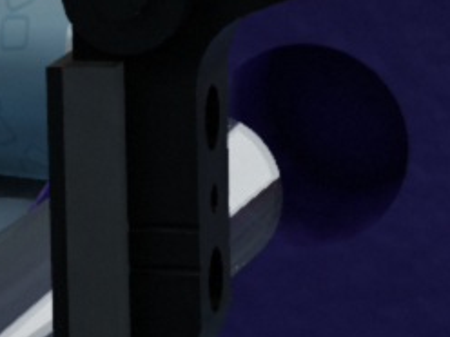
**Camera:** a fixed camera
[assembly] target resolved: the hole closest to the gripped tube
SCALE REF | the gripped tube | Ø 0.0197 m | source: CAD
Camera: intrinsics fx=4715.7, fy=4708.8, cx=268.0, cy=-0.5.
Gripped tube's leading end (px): (201, 192)
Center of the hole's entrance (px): (306, 145)
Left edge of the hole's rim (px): (204, 142)
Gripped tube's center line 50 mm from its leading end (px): (103, 270)
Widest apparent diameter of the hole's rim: 207 px
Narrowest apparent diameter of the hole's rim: 198 px
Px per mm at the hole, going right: 8.1
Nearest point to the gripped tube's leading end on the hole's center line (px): (284, 167)
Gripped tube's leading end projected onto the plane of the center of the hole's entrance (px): (224, 170)
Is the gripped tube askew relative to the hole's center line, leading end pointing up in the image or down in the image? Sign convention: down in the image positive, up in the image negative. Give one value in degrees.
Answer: 1.6
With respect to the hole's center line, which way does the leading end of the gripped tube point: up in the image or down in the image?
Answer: Down
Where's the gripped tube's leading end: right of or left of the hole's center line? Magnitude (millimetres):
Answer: Left, 10.0 mm
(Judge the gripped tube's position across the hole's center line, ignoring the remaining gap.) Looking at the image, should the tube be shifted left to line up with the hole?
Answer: No
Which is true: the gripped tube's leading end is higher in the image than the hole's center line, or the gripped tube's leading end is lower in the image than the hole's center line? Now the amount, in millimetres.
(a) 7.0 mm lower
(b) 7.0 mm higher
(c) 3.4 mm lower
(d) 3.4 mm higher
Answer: c
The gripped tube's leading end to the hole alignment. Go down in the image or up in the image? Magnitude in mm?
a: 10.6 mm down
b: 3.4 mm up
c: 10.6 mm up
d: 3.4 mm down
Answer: b
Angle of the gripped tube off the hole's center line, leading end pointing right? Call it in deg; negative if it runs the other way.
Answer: 0.3
